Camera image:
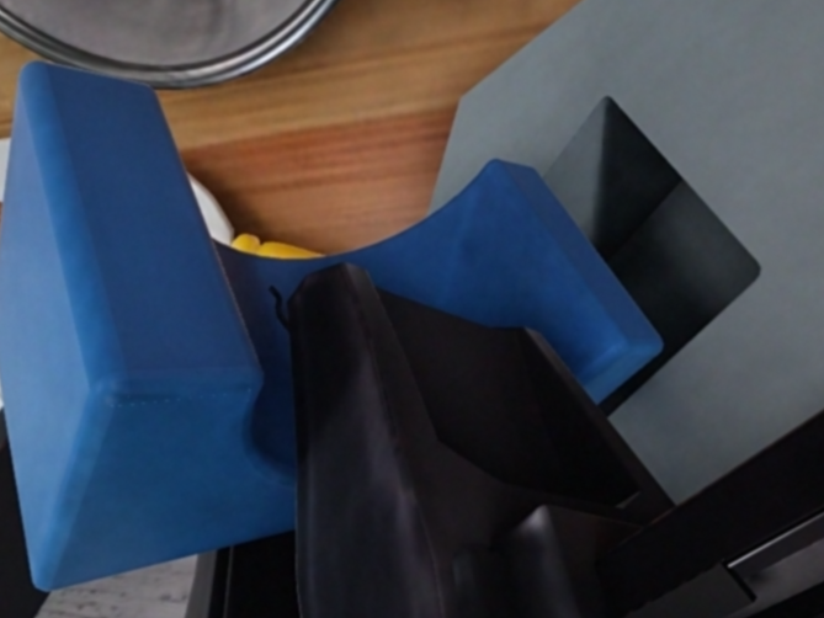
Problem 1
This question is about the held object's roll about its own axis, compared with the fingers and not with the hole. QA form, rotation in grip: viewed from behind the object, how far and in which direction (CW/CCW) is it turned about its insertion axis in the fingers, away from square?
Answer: 1.5° CW
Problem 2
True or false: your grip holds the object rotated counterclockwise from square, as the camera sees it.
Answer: False
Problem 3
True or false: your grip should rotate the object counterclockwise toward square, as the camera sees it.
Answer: True
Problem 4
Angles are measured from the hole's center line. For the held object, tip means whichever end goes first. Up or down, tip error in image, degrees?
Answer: Up 7.1°
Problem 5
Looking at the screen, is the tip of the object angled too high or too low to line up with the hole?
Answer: Too high
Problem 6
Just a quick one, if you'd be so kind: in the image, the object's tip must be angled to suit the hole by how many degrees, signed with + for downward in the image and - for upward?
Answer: +7.1°
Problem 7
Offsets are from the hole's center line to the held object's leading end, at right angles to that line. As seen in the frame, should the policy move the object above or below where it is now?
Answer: Above
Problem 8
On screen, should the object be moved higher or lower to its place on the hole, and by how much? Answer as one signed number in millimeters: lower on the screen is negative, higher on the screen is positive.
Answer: +7.8 mm
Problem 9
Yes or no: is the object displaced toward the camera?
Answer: No
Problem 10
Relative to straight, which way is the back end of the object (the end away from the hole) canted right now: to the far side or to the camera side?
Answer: Camera side
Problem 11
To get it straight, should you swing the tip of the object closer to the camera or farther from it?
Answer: closer
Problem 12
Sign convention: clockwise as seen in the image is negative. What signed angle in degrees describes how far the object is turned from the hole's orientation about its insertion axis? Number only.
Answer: -3.2
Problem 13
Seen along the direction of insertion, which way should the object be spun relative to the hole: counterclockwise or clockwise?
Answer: It should be spun counterclockwise.
